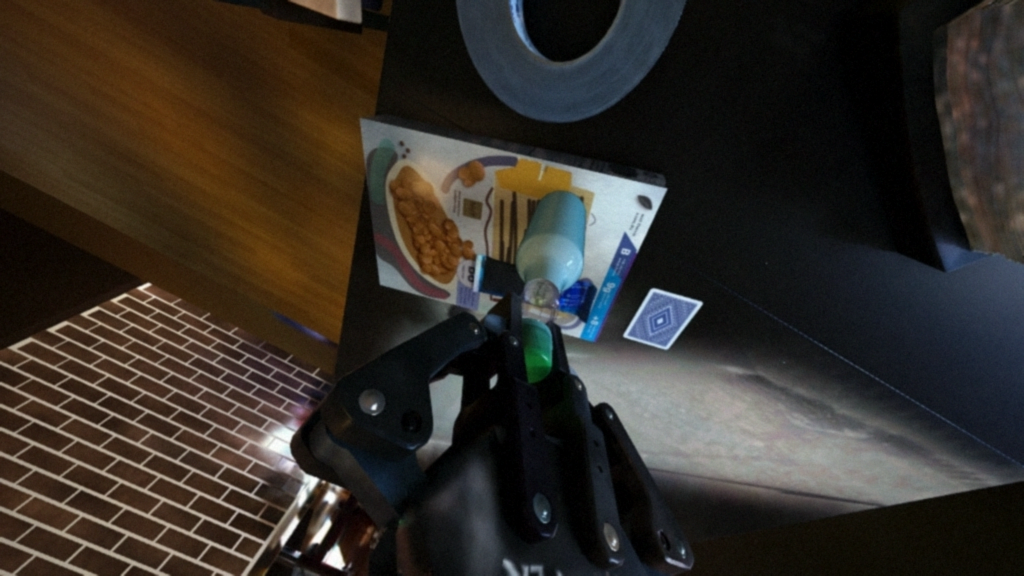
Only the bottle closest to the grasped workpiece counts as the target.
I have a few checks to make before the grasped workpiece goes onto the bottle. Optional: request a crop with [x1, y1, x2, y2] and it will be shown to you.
[490, 290, 590, 390]
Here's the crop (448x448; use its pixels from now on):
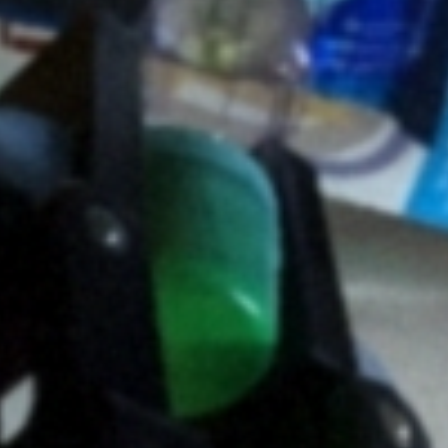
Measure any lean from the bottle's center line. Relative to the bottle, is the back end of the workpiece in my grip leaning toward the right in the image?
Yes
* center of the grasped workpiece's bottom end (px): (163, 206)
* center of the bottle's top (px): (192, 173)
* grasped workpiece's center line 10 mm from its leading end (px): (160, 272)
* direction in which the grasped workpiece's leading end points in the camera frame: [0.08, -0.59, 0.80]
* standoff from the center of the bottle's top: 6 mm
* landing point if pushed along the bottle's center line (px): (173, 169)
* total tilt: 9°
